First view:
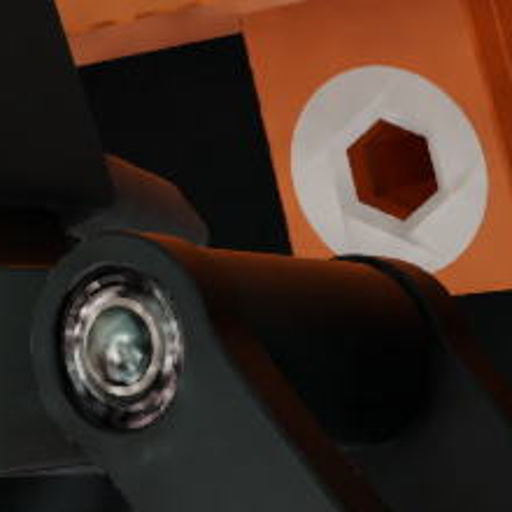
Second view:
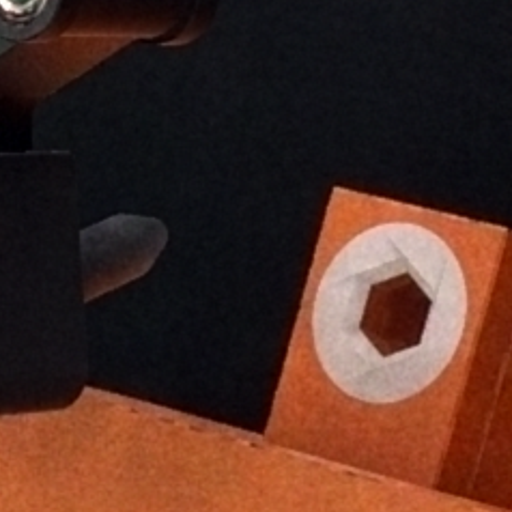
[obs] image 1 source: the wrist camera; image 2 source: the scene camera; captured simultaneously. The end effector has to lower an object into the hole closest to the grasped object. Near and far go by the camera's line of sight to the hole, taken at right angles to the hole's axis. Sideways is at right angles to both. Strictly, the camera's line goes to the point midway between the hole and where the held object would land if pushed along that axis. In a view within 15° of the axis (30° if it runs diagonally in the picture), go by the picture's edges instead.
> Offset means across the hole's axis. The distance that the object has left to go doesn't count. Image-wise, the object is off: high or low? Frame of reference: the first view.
Low

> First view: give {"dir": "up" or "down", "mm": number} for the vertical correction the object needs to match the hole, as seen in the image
{"dir": "up", "mm": 0.9}

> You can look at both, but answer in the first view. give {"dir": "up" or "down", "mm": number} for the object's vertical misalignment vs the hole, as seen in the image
{"dir": "down", "mm": 0.9}

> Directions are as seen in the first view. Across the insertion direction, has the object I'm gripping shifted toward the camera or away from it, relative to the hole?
It has shifted toward the camera.

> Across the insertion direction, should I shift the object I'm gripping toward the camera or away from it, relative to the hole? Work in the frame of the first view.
I should shift it away from the camera.

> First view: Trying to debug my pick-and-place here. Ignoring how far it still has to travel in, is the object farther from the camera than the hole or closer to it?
Closer

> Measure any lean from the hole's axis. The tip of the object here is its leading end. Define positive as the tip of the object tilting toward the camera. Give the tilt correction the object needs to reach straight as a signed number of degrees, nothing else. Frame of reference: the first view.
-3

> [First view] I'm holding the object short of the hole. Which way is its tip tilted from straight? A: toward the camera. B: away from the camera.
A

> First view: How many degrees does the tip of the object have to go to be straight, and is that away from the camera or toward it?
3°, away from the camera

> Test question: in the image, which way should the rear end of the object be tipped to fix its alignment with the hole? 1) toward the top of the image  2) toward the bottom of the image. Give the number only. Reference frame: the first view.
2

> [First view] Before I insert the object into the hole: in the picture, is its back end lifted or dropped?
Lifted

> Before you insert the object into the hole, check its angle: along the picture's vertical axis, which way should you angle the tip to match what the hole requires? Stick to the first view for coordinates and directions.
Up
